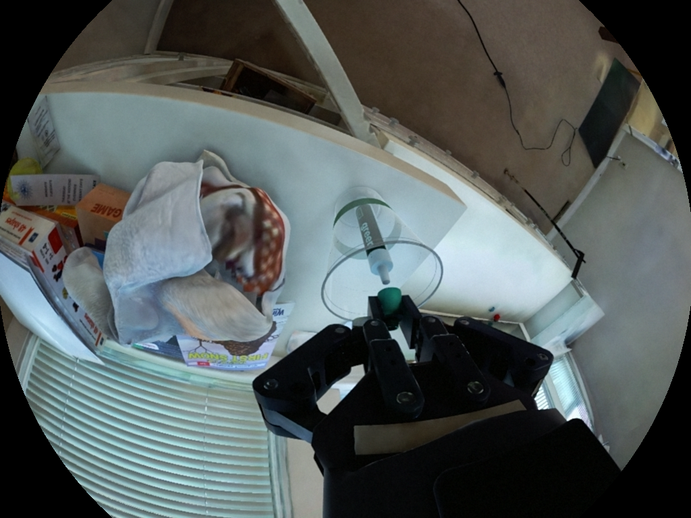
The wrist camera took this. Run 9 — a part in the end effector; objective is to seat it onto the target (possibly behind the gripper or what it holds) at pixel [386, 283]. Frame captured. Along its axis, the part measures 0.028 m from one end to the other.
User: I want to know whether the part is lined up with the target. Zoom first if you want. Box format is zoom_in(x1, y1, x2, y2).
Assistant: zoom_in(340, 250, 440, 350)
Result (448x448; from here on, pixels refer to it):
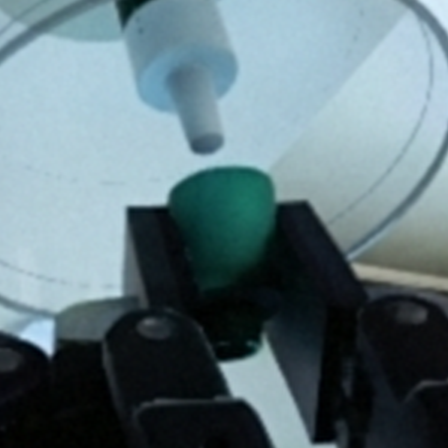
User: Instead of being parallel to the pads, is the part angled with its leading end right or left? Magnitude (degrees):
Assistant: Right, 2 degrees
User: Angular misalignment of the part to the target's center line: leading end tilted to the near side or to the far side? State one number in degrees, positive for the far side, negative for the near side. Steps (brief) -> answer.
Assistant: If it were straight, the part would be seen about 55° from end-on
It's seen about 62° from end-on
Its rear end leans 62 - 55 = 7° to the far side, so its leading end points to the near side
So: -7
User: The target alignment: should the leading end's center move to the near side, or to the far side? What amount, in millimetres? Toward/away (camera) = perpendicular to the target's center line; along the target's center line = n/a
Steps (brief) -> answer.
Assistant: Leading end at (219, 189), target at (209, 150)
Gap along the axis ≈ 4.6 mm
Pushed straight on, it lands at (212, 167)
Its miss has a component of 16.4 px to the far side
Scale that way ≈ 3.71 px/mm
Offset = 16.4 / 3.71 = 4.4 mm
So: Near side, 4.4 mm
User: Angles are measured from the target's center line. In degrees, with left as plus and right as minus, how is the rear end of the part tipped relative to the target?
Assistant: +12°
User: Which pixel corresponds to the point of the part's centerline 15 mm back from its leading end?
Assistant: (225, 275)
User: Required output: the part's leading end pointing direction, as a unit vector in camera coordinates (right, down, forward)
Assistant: [0.03, -0.81, 0.58]
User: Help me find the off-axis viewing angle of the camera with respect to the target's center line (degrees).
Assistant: 53 degrees
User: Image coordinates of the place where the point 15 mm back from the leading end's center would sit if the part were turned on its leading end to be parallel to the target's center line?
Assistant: (243, 266)
